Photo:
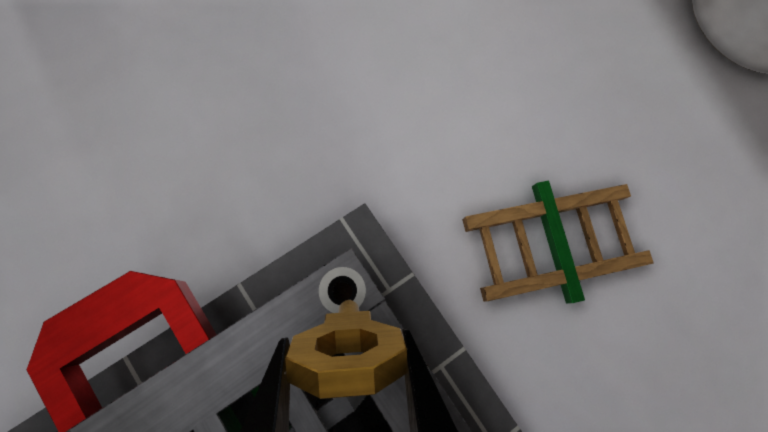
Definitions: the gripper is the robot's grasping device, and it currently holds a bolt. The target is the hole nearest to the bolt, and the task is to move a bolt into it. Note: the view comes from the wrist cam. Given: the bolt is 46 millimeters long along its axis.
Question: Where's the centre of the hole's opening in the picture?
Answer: (342, 290)
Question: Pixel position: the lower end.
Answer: (349, 305)
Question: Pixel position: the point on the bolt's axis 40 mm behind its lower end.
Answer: (347, 370)
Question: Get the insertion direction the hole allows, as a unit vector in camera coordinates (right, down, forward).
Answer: [-0.08, 0.21, 0.97]
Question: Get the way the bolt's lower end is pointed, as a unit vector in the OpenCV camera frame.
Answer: [-0.07, -0.14, 0.99]
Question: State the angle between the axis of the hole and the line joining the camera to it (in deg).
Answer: 3 degrees
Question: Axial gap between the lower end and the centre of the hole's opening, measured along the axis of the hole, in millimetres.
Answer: Can't tell exactly from nearly end-on: roughly 0 to 12 mm. A look from the side would settle it.
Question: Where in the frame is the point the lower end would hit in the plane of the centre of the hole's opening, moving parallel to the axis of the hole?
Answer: (348, 305)
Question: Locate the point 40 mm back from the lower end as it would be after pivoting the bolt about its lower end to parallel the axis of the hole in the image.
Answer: (350, 302)
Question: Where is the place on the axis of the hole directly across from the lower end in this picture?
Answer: (342, 289)
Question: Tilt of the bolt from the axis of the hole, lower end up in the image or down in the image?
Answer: up
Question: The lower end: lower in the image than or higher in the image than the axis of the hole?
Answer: lower
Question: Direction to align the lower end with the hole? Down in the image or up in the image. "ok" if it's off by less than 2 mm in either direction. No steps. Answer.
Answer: up
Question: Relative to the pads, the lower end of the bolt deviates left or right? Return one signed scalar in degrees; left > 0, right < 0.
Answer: 0
